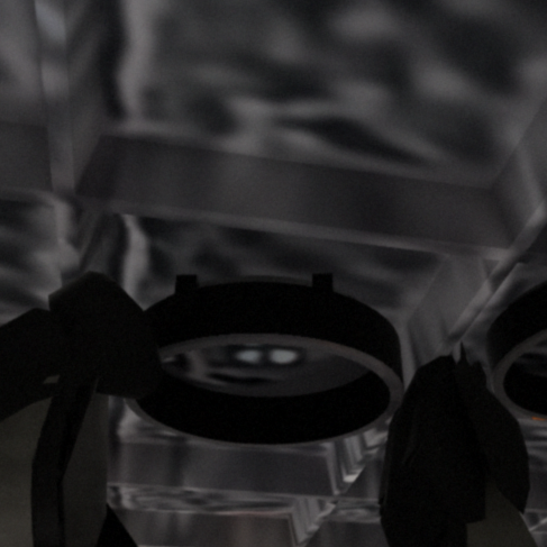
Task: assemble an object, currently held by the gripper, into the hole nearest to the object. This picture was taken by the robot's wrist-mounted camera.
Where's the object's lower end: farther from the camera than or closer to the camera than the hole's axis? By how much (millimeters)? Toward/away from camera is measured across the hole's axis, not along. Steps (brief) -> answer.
Leading end at (264, 337), hole at (267, 328)
Gap along the axis ≈ 3.5 mm
Pushed straight in, it lands at (265, 320)
Its miss has a component of 7.9 px closer to the camera
Scale that way ≈ 2.92 px/mm
Offset = 7.9 / 2.92 = 2.7 mm
Final answer: 2.7 mm closer

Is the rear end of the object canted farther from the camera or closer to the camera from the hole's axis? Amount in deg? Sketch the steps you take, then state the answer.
Leading end at (264, 337)
10 mm back along its center line: (263, 390)
If it were straight, that would be at (263, 388)
The difference has a component of 1.6 px farther from the camera
At about 2.71 px/mm, that's 1.6 / 2.71 = 0.6 mm
Its rear end leans asin(0.6 / 10) = 3° that way, so its leading end points closer to the camera
Final answer: 3° farther

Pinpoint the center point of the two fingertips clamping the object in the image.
(264, 359)

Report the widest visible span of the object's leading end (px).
252

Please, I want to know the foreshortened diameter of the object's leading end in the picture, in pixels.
117

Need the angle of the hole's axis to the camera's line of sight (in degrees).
59

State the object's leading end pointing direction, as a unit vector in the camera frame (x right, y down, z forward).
[0.00, -0.83, 0.56]
